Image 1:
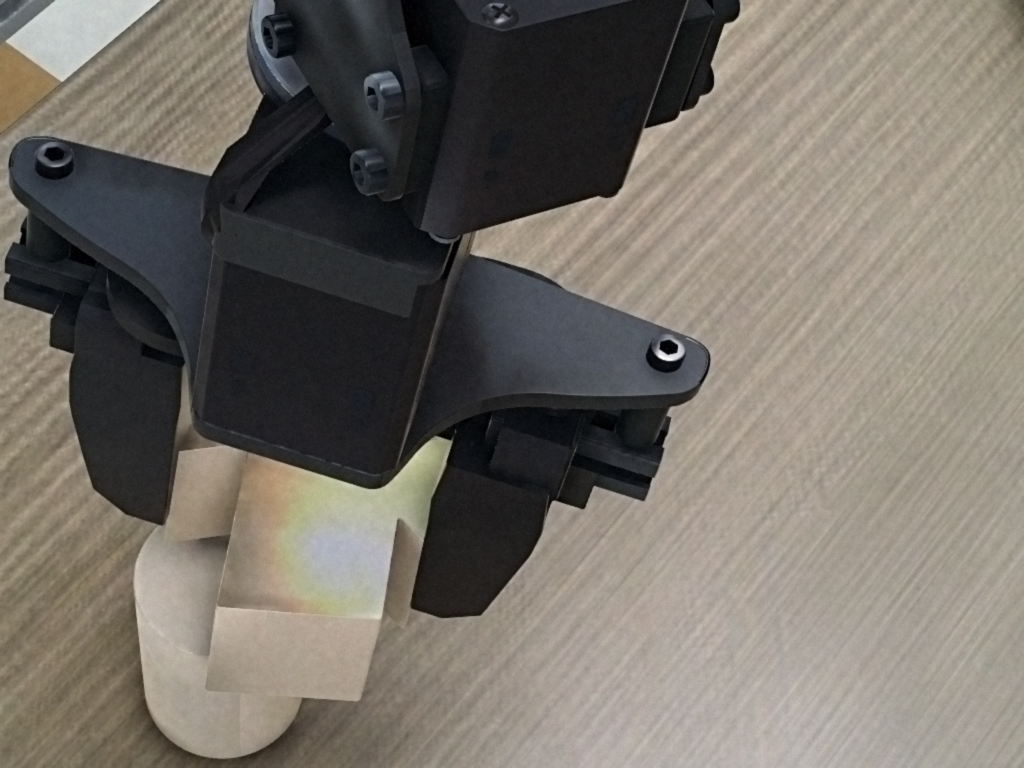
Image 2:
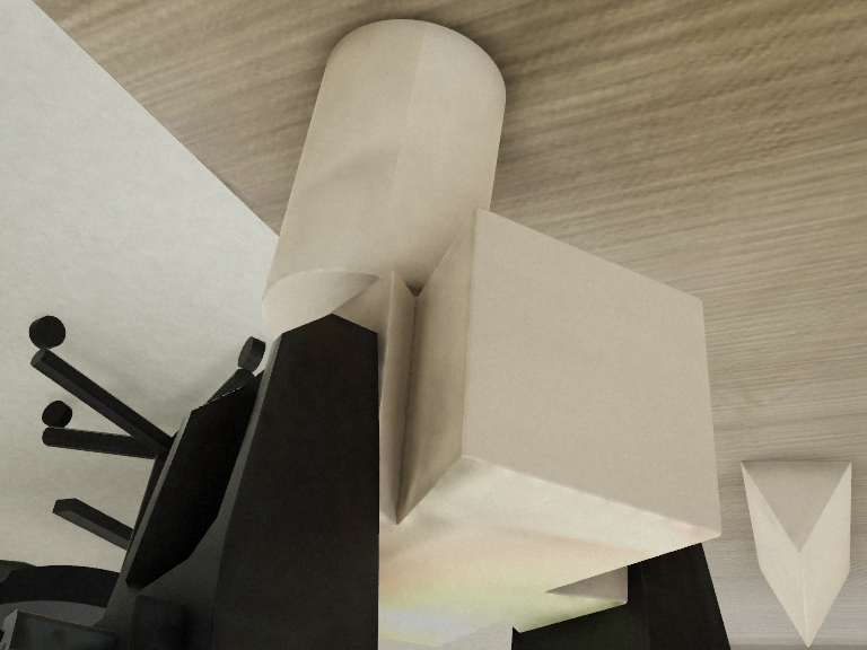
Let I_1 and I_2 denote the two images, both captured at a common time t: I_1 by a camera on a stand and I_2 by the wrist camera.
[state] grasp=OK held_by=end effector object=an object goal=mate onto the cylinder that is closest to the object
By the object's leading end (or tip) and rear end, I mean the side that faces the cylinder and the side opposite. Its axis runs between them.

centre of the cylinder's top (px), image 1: [221, 576]
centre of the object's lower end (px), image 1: [303, 536]
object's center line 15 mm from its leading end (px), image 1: [311, 492]
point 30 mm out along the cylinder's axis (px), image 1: [219, 494]
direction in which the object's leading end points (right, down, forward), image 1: [-0.17, 0.54, 0.82]
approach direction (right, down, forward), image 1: [-0.10, 0.51, 0.86]
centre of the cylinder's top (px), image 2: [364, 330]
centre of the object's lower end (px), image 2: [465, 365]
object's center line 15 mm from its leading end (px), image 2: [460, 467]
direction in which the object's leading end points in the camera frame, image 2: [0.06, -0.85, 0.53]
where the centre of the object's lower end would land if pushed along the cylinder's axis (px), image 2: [469, 342]
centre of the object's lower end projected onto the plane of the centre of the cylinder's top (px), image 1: [302, 546]

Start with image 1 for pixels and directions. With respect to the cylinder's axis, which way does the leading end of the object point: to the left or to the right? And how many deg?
4° left

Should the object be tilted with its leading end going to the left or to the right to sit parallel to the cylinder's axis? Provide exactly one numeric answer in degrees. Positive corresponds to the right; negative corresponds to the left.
4

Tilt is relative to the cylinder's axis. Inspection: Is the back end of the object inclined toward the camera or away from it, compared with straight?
The back end is inclined 2° away from the camera.

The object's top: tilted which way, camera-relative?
Away from the camera.

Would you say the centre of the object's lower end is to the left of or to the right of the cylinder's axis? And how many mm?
13.5 mm right

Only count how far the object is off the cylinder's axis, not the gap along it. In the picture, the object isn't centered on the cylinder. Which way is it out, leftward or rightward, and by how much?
Rightward, 13.5 mm

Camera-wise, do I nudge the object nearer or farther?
nearer

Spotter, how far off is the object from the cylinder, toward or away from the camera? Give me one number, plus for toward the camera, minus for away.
-5.7 mm
